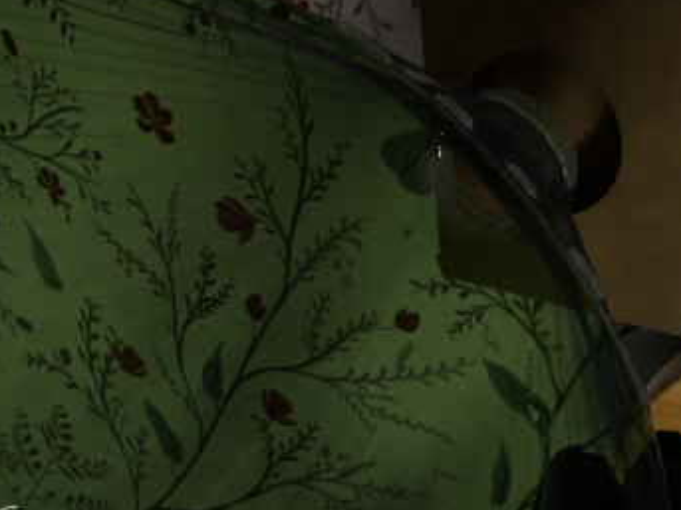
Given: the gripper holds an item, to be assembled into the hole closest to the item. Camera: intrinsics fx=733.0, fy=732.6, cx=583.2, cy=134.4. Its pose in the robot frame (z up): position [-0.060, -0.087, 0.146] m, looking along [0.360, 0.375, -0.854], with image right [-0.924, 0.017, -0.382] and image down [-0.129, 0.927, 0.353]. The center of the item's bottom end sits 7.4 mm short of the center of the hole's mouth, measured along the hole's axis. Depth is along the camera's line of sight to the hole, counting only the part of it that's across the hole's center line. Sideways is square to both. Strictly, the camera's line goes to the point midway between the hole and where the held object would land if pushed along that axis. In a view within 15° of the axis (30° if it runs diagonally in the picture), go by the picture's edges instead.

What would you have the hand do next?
Swing the item's tail end 6° to the far side, pivoting on its leading end. Move the item 4.4 mm to the near side. Then push it straight in.

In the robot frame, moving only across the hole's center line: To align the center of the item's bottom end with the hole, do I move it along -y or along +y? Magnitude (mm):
-y, 2.8 mm

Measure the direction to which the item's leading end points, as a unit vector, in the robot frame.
[0.09, 0.05, -0.99]

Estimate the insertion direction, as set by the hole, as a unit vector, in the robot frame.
[0.00, 0.00, -1.00]

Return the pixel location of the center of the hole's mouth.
(537, 136)

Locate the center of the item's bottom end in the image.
(506, 160)

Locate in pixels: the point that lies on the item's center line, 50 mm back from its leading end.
(360, 290)

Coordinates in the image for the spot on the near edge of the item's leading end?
(559, 117)

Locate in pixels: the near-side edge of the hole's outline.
(599, 86)

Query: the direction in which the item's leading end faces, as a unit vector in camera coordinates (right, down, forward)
[0.29, -0.31, 0.90]

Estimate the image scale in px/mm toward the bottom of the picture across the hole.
5.0

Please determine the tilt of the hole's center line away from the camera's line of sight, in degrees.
34°

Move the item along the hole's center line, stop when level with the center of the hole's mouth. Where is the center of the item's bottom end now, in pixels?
(523, 146)

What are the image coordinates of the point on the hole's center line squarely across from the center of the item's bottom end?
(521, 149)
